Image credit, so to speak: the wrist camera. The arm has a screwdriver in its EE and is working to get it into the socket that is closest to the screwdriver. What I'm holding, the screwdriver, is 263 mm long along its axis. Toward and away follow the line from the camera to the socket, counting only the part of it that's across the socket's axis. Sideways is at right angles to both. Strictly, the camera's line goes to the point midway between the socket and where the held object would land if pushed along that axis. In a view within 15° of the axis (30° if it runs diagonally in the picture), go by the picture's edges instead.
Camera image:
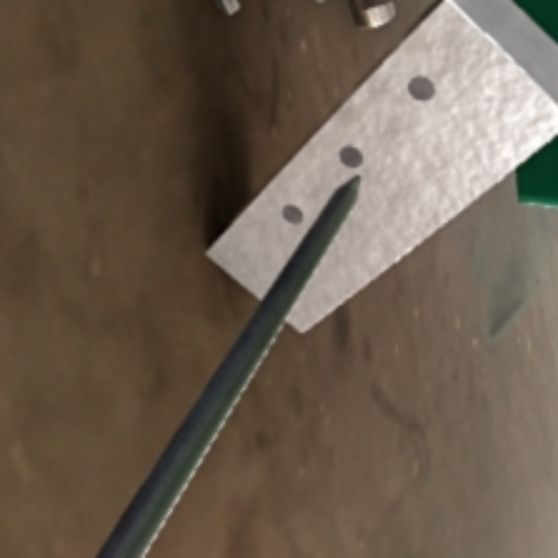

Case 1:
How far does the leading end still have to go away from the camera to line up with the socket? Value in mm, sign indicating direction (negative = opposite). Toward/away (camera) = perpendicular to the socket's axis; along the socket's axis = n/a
3.9
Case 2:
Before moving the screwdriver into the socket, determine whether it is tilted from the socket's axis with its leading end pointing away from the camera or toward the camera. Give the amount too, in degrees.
0°
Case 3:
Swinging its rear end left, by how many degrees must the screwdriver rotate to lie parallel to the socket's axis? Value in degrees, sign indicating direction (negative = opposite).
-1
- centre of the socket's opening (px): (351, 157)
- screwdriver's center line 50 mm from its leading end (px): (269, 316)
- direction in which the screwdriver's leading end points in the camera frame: [0.31, -0.54, 0.79]
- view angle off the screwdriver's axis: 38°
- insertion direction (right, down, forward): [0.30, -0.54, 0.78]
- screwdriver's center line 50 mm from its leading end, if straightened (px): (271, 318)
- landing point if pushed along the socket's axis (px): (371, 155)
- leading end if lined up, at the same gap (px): (336, 179)
